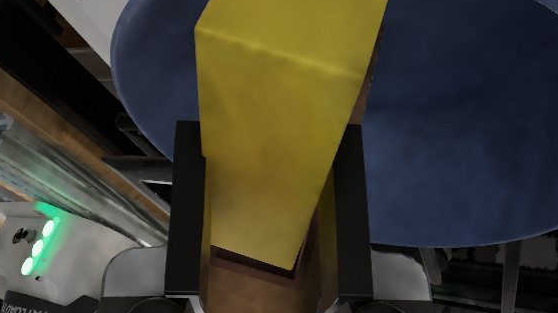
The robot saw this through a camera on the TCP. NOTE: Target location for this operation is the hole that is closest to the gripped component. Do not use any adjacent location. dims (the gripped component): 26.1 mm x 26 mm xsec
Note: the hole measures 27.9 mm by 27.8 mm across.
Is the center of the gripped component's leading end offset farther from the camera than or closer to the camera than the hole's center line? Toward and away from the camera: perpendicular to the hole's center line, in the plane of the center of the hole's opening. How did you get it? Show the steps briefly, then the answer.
Leading end at [262, 219], hole at [265, 229]
Gap along the axis ≈ 14.8 mm
Pushed straight in, it lands at [259, 234]
Its miss has a component of 6.5 px closer to the camera
Scale that way ≈ 2.86 px/mm
Offset = 6.5 / 2.86 = 2.3 mm
Final answer: Closer
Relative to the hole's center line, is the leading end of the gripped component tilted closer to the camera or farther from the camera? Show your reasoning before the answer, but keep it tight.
If it were straight, the gripped component would be seen about 19° from end-on
It's seen about 26° from end-on
Its tail end leans 26 - 19 = 7° farther from the camera, so its leading end points closer to the camera
Final answer: Closer
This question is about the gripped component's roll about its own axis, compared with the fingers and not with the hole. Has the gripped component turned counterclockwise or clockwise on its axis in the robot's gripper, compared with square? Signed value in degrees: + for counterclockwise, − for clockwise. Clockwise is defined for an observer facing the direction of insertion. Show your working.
Across its leading end, its midline runs from [222, 206] to [303, 233]
Square in the fingers, that would run from [219, 218] to [305, 221]
So it's rolled about 18° clockwise
Final answer: -18
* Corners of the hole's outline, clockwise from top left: [237, 180], [315, 203], [295, 280], [212, 256]
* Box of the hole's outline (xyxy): [212, 180, 315, 280]
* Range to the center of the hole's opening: 16.2 cm
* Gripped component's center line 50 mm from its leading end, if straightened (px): [280, 141]
